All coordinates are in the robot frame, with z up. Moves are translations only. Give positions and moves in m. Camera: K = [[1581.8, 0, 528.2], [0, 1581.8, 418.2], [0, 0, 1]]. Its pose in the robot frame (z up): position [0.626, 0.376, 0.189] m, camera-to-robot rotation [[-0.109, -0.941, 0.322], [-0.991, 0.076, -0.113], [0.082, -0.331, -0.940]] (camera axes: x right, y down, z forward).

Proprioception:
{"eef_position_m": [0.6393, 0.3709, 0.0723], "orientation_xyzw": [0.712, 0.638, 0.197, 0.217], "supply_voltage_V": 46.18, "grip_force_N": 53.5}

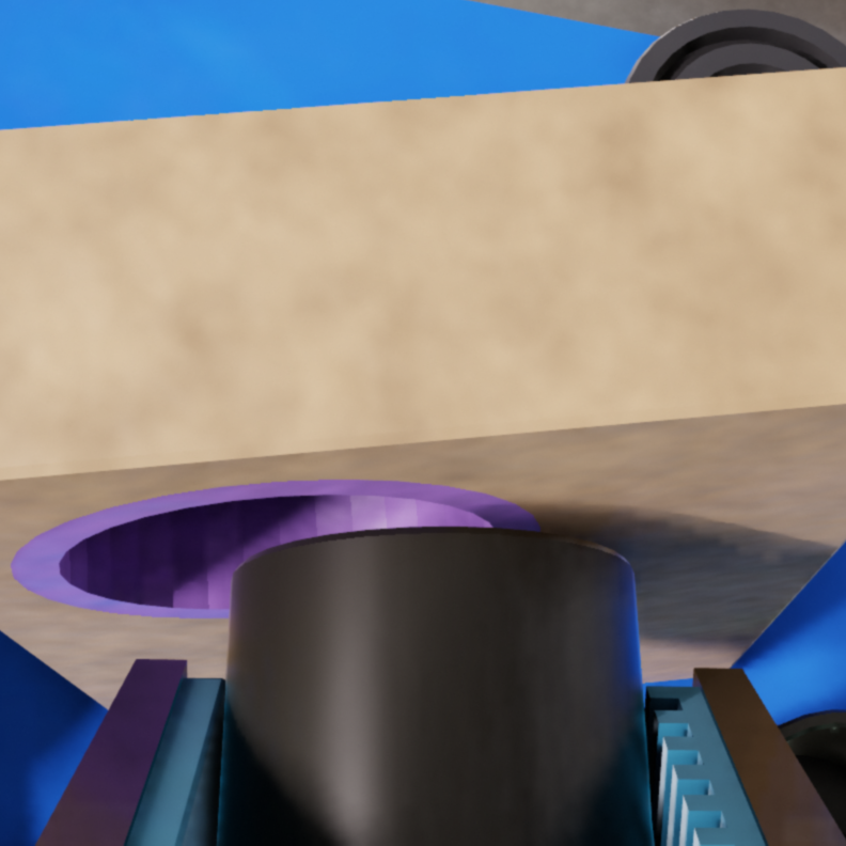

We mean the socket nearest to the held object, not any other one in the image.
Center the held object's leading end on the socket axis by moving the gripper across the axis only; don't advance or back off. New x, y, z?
[0.6393, 0.3817, 0.0719]
